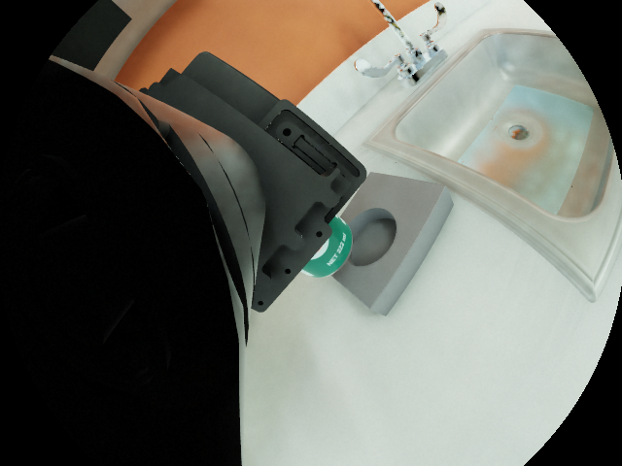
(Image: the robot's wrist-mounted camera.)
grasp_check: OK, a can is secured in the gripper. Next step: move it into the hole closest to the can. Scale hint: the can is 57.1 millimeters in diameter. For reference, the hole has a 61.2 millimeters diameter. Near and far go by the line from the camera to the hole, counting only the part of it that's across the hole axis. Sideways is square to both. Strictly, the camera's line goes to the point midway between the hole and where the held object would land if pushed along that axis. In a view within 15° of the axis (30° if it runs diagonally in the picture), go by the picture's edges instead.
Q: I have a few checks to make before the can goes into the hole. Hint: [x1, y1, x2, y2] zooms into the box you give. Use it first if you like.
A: [270, 160, 440, 330]
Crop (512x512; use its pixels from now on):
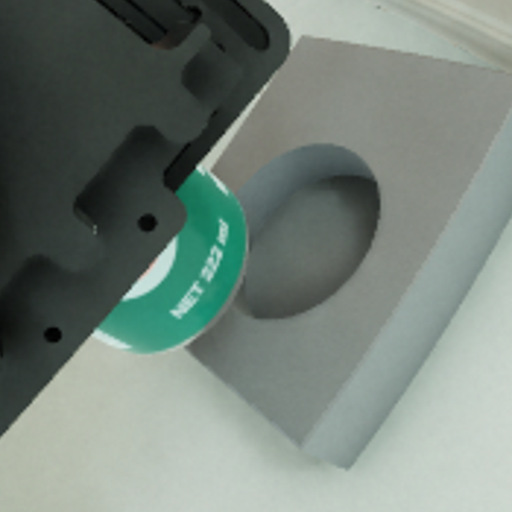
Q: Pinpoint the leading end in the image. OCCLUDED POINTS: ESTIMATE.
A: (182, 274)
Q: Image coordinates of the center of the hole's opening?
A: (290, 227)
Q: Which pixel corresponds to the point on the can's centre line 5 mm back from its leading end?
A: (172, 267)
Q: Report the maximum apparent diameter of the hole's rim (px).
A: 198 px
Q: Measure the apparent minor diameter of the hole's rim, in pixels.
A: 141 px
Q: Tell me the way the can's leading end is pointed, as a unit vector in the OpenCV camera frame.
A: [0.69, 0.47, 0.56]
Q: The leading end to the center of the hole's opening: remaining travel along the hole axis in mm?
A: 16.9 mm
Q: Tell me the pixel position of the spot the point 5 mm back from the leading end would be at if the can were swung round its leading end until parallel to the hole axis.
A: (172, 267)
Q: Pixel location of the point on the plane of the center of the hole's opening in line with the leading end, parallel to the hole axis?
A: (216, 297)
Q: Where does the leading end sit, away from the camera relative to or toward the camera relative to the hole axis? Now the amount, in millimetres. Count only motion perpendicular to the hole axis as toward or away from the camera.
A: Away, 7.2 mm
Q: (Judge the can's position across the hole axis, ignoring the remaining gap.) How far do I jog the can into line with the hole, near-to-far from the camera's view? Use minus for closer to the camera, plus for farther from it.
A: -7.2 mm
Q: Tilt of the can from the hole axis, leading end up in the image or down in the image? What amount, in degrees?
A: 0°
